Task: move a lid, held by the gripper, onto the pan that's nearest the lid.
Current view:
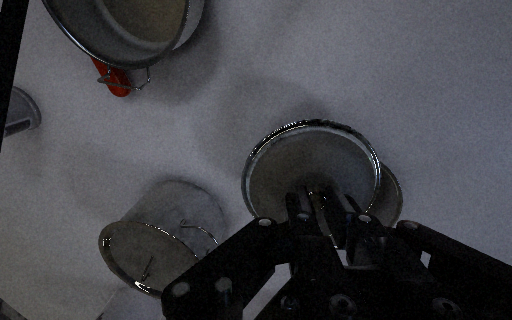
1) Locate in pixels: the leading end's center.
(309, 185)
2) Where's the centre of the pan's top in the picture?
(330, 204)
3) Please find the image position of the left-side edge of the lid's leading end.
(241, 189)
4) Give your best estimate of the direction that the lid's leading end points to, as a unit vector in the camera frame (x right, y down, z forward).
[0.02, -0.43, 0.90]
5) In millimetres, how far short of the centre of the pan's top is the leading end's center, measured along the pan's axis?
13.2 mm
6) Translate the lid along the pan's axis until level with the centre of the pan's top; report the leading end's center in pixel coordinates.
(310, 175)
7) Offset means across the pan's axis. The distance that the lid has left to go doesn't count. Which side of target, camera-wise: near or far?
Near.
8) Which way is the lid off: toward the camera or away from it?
Toward the camera, 25.8 mm.
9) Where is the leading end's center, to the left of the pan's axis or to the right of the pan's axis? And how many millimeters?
Left, 15.3 mm
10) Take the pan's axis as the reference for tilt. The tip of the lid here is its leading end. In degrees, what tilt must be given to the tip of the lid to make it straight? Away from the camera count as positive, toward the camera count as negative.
-5°
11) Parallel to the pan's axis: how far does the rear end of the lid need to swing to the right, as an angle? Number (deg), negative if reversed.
-12
